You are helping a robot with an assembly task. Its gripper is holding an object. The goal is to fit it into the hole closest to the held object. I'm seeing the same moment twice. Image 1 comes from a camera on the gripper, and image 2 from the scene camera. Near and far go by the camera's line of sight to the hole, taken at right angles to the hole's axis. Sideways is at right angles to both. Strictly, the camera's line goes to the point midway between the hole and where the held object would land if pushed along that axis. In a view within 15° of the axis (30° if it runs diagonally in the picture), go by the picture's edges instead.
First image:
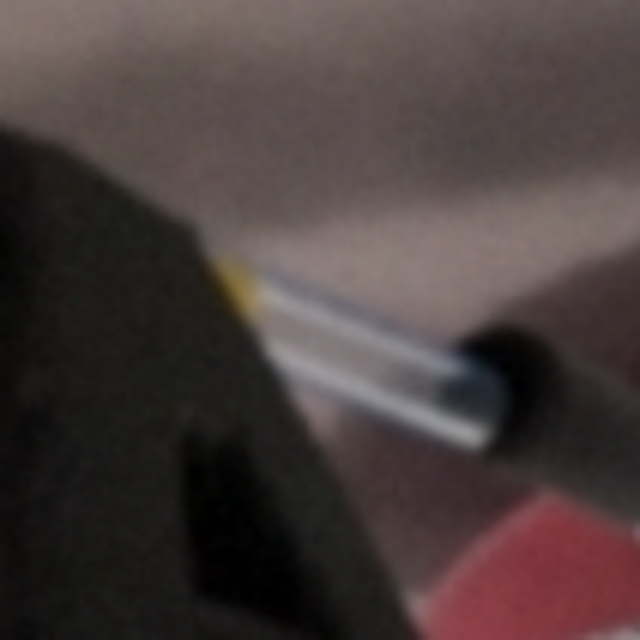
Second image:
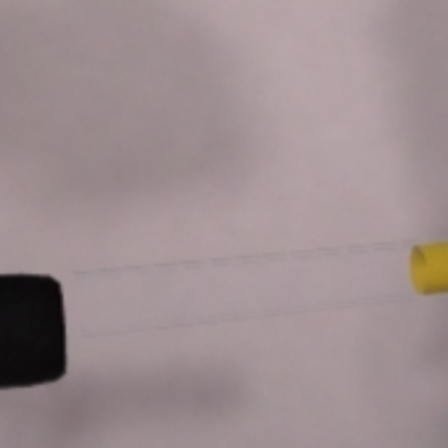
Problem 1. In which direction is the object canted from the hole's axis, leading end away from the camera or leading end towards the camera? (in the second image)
Away
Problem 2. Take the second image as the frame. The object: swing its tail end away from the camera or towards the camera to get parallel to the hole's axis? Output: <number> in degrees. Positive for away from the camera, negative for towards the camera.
3
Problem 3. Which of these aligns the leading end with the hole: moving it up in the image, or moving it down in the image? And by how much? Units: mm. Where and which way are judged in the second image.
Down, 1.9 mm
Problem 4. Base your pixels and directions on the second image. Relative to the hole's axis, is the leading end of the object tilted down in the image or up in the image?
Down
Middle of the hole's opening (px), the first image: (490, 385)
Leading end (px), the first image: (469, 405)
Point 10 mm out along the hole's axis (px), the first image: (421, 342)
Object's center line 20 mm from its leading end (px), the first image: (319, 343)
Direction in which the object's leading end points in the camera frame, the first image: [0.59, 0.25, 0.77]
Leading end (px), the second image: (75, 305)
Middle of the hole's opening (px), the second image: (60, 328)
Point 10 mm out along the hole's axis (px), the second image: (178, 323)
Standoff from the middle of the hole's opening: 1.3 mm
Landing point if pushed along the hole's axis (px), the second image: (60, 306)
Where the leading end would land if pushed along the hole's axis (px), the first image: (477, 410)
